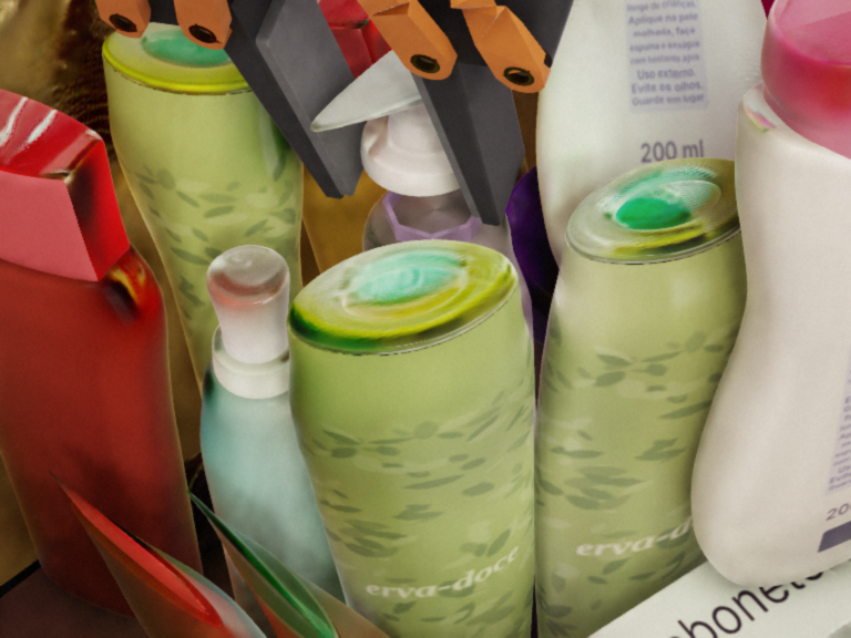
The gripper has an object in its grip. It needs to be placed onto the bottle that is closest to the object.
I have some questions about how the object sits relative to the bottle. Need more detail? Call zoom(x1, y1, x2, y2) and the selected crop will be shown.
zoom(290, 20, 550, 280)
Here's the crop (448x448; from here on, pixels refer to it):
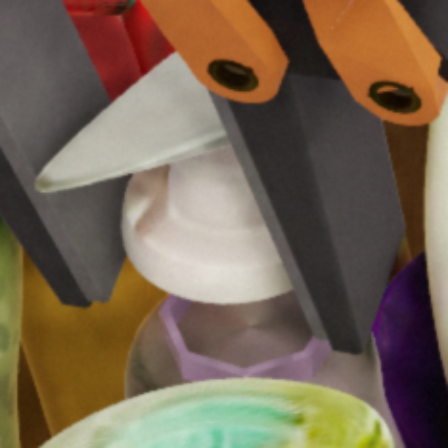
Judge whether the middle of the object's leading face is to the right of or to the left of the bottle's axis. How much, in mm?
left, 1.1 mm
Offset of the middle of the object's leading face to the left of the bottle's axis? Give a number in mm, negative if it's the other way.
1.1
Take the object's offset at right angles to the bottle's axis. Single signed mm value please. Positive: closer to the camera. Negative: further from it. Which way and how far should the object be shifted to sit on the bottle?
-1.3
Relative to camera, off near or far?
Near
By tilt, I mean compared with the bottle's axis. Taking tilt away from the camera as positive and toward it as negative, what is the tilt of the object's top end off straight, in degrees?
+2°
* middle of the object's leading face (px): (233, 233)
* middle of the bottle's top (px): (249, 310)
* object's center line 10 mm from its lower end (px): (228, 178)
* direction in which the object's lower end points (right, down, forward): [0.07, 0.67, 0.74]
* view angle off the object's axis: 48°
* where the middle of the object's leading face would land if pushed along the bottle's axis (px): (243, 317)
